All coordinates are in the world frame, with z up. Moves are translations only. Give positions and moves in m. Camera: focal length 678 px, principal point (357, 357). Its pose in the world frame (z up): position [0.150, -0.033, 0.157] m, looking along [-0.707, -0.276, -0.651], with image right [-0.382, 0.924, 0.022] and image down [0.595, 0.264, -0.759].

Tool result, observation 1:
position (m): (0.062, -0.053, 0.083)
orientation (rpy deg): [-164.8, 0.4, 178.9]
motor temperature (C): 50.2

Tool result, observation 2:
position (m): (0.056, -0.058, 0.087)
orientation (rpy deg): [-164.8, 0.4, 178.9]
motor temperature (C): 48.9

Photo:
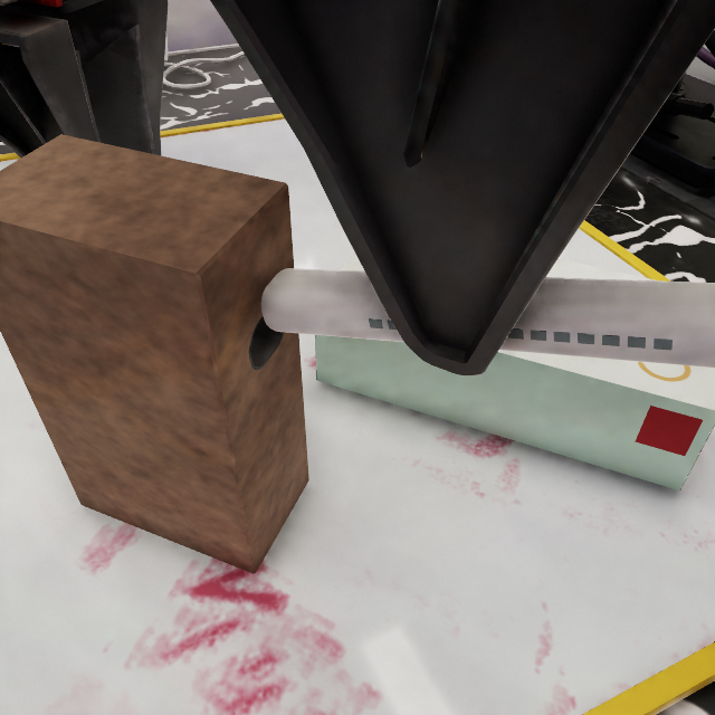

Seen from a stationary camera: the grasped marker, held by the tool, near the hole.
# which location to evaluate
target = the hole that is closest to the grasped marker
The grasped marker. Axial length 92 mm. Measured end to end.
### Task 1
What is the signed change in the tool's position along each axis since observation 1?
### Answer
(-0.006, -0.005, 0.004)

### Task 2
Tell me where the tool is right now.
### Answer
(0.056, -0.058, 0.087)
